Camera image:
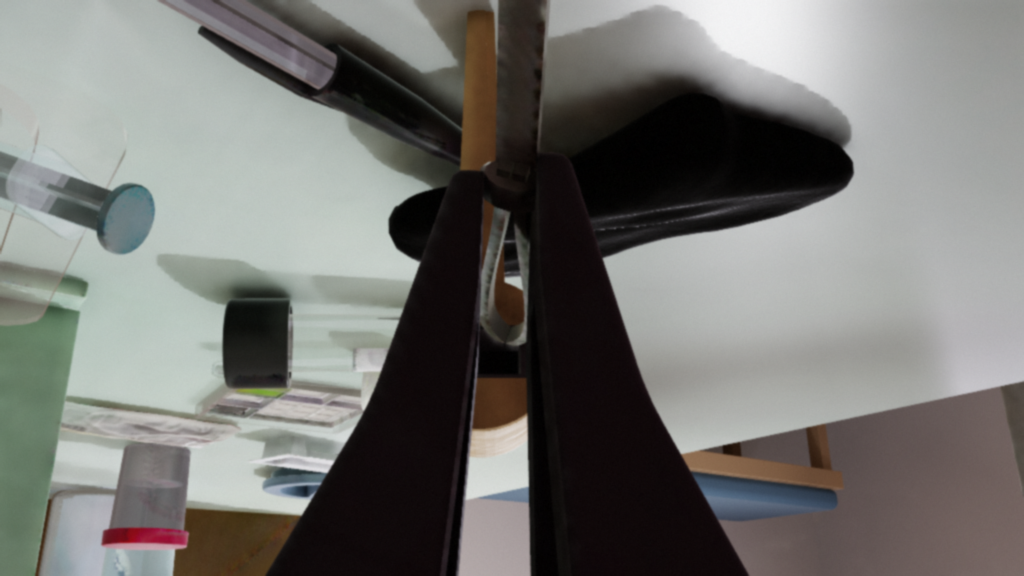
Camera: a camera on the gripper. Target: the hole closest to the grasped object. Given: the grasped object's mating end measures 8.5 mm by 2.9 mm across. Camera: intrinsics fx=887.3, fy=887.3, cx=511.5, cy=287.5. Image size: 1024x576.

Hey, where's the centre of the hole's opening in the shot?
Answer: (479, 351)
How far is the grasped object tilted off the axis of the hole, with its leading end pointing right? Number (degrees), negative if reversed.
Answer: -0.3
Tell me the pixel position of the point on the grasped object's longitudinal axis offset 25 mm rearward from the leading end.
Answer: (511, 251)
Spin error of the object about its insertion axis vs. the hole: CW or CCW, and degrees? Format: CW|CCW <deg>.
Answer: CW 18.8
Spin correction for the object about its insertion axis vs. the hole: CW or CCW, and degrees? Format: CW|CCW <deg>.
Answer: CCW 18.8
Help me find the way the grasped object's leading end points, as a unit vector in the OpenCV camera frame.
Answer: [-0.02, 0.48, 0.88]
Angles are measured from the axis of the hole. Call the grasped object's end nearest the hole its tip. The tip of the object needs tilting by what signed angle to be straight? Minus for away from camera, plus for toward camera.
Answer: -7.3°
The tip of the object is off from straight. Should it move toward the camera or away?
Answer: away
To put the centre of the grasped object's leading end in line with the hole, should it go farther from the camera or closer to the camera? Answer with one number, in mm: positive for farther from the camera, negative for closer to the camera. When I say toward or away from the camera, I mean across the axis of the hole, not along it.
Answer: 0
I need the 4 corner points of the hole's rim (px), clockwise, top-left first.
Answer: (439, 329), (520, 329), (520, 373), (438, 374)
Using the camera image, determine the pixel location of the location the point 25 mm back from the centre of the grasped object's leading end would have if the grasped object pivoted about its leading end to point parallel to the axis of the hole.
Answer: (510, 273)
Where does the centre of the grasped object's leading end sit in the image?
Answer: (507, 335)
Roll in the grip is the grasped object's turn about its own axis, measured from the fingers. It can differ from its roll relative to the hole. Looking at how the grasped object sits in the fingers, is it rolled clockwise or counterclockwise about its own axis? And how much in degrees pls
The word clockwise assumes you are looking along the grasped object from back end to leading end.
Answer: 16.9° clockwise
